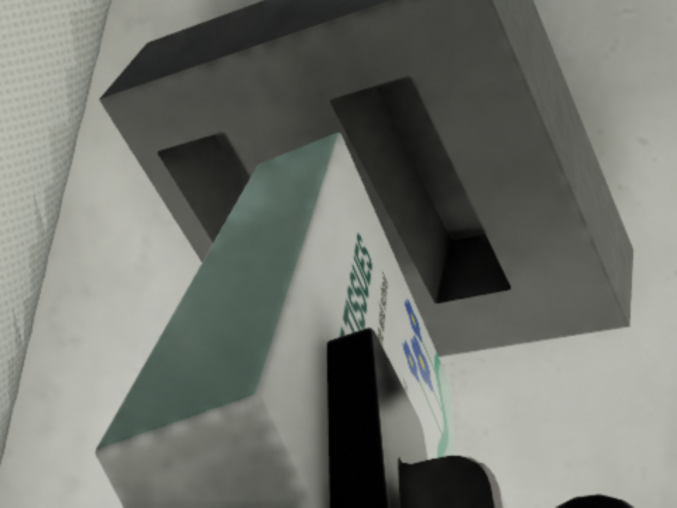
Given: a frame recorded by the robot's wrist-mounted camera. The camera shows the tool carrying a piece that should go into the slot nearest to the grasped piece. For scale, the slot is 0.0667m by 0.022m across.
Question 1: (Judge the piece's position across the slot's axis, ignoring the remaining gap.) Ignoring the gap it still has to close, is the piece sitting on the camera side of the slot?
Yes
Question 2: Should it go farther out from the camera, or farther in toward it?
Farther out from the camera, 1 mm.
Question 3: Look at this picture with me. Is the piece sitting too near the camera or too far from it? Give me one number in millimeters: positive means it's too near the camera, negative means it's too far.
+1 mm
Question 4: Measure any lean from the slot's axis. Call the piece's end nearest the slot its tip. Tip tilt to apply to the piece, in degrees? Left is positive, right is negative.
-5°
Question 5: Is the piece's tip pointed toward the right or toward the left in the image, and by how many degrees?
Toward the left, 5°
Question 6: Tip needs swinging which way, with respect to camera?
Toward the camera.
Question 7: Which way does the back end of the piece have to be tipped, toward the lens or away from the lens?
Away from the lens
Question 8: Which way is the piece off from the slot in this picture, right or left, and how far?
Left, 9 mm
